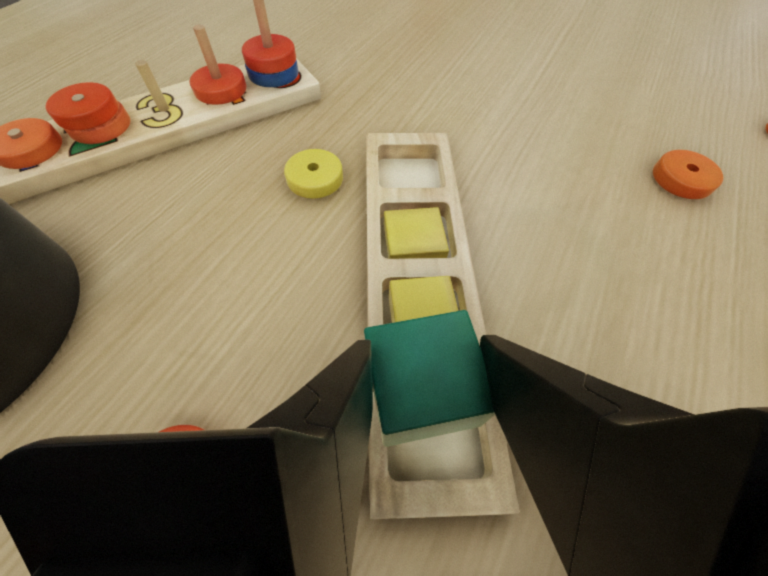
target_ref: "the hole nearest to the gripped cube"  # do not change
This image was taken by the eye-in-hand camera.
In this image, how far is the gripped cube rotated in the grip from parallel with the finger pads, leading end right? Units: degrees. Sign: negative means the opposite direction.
0
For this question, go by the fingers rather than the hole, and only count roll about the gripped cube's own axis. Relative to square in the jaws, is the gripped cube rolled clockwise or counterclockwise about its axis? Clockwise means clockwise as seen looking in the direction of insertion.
Counterclockwise
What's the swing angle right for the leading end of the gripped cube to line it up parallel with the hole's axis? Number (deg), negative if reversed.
-1
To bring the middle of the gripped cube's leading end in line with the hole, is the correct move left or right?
Right
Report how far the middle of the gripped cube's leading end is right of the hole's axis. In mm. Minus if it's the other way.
-8.0
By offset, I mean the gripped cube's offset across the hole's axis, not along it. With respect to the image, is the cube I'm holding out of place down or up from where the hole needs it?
up
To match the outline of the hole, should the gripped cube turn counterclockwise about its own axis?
No
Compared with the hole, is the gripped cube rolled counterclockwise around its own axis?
Yes
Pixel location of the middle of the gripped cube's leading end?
(421, 389)
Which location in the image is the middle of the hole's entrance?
(436, 424)
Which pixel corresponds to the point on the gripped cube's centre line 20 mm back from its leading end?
(427, 370)
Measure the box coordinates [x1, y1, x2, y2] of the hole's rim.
[384, 374, 494, 482]
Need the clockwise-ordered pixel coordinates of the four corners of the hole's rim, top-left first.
(384, 377), (477, 374), (494, 478), (387, 482)
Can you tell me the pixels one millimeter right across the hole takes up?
2.5
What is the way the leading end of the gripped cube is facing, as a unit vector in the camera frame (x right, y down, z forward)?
[0.00, 0.52, 0.86]
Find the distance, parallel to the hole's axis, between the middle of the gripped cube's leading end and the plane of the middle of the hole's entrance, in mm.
Can't tell exactly from nearly end-on: roughly 16 to 33 mm. A side view would help.
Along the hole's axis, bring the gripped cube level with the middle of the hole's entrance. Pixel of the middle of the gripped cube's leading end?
(415, 406)
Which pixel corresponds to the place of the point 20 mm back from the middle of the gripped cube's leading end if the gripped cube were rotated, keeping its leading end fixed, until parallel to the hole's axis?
(428, 371)
